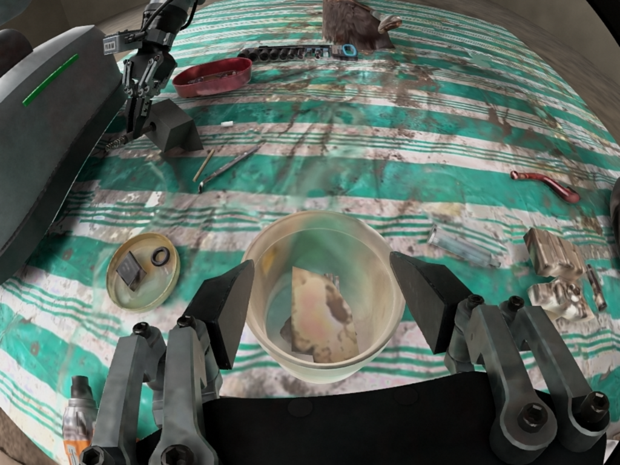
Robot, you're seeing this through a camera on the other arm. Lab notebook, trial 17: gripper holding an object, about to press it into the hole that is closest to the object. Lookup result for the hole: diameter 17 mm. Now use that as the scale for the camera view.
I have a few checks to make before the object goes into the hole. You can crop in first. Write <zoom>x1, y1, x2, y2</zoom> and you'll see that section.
<zoom>90, 80, 190, 180</zoom>
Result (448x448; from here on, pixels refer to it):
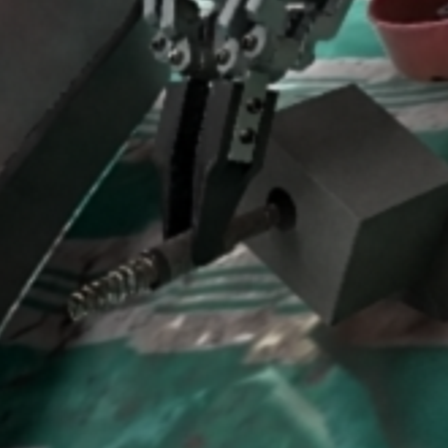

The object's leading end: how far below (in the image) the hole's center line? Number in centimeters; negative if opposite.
0.0
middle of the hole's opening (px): (281, 210)
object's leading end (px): (274, 213)
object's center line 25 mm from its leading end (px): (219, 237)
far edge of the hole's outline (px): (269, 215)
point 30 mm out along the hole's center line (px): (215, 240)
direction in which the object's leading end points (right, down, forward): [0.36, -0.55, 0.75]
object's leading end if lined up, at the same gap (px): (274, 213)
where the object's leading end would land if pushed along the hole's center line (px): (281, 210)
